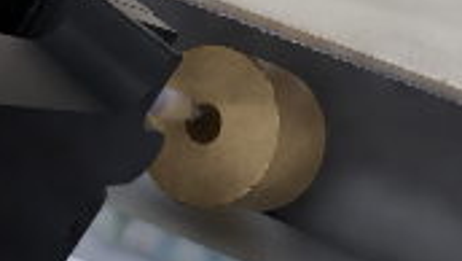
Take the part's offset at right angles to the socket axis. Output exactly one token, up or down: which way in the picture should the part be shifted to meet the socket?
down
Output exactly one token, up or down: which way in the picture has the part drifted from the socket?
up
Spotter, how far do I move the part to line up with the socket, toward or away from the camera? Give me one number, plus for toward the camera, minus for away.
+2.0 mm
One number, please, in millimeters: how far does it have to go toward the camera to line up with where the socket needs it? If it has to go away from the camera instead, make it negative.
+2.0 mm
